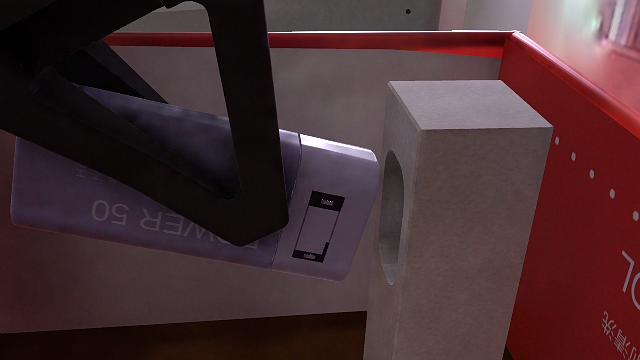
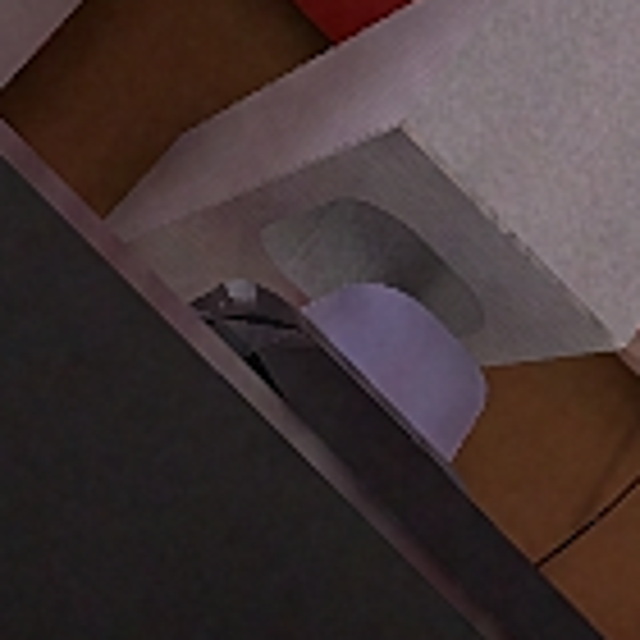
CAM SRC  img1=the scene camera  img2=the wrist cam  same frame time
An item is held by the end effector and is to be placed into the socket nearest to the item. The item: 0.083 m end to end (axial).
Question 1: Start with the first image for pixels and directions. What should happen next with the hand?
Tilt the item's rear end 13 deg down in the image and 6 deg farther from the camera, pivoting on its leading end. Move the item 0.8 mm down in the image and 6.2 mm farther from the camera. Then guide it straight in.
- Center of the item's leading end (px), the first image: (356, 216)
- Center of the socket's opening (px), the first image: (390, 218)
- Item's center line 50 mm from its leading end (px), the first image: (166, 179)
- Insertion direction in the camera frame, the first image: [0.99, -0.03, 0.13]
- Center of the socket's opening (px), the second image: (368, 278)
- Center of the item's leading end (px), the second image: (358, 370)
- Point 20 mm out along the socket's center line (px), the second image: (266, 406)
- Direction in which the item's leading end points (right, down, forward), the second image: [0.46, -0.66, 0.60]
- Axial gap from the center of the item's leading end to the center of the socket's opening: 10.6 mm
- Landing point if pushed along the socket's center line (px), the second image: (411, 302)
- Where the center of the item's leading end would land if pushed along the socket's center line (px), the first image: (395, 215)

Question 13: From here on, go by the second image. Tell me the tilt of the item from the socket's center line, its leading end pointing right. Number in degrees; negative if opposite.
-2

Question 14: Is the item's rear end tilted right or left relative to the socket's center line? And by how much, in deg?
Right, 2 deg
